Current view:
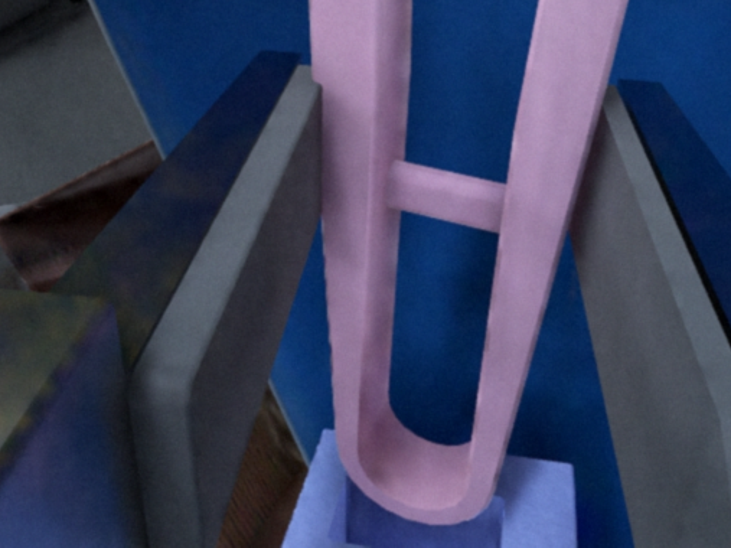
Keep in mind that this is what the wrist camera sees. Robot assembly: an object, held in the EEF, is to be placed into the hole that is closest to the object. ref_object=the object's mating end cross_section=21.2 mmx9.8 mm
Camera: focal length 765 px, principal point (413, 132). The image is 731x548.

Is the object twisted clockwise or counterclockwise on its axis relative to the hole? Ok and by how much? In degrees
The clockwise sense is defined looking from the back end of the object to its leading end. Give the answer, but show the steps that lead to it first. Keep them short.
Across its leading end, its midline runs from (382, 476) to (457, 501)
Matched to the hole, that would run from (380, 481) to (458, 495)
So it's rolled about 9° clockwise
So: 9 deg clockwise
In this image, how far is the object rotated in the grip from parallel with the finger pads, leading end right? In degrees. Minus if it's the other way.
0
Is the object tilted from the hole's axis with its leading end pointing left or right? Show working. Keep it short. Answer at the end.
Leading end at (419, 488)
50 mm back along its center line: (454, 139)
If it were straight, that would be at (435, 120)
The difference has a component of 18.6 px right
At about 10.15 px/mm, that's 18.6 / 10.15 = 1.8 mm
Its back end leans asin(1.8 / 50) = 2° that way, so its leading end points left
So: Left
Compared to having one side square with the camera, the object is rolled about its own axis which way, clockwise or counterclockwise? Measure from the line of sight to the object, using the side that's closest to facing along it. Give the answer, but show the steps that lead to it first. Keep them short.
Across its leading end, its midline runs from (382, 476) to (457, 501)
Square to the camera, that would run from (380, 483) to (459, 493)
So it's rolled about 13° clockwise
So: Clockwise
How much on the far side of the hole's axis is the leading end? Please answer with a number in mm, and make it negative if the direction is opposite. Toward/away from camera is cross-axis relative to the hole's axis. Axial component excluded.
-2.0
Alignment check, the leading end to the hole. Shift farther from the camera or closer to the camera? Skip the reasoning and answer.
Farther
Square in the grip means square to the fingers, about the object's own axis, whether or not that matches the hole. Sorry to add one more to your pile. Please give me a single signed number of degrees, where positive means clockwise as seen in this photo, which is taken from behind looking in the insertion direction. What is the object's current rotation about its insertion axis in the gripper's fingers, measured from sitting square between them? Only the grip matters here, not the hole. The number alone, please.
15
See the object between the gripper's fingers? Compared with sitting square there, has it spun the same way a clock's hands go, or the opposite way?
It has spun the same way as a clock's hands, by 15°.
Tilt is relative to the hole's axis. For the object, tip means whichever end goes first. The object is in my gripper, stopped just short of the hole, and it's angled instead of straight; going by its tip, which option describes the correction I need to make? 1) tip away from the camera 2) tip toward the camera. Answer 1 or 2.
2
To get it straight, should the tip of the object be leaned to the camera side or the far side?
Lean it 5° to the camera side.
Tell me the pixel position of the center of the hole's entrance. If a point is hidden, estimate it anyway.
(418, 517)
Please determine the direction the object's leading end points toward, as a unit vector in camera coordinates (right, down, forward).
[-0.06, 0.88, 0.46]
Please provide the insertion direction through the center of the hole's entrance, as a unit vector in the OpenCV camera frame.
[-0.03, 0.92, 0.38]
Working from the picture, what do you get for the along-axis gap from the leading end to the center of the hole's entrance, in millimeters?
7.3
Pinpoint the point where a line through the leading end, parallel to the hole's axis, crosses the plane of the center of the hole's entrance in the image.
(417, 530)
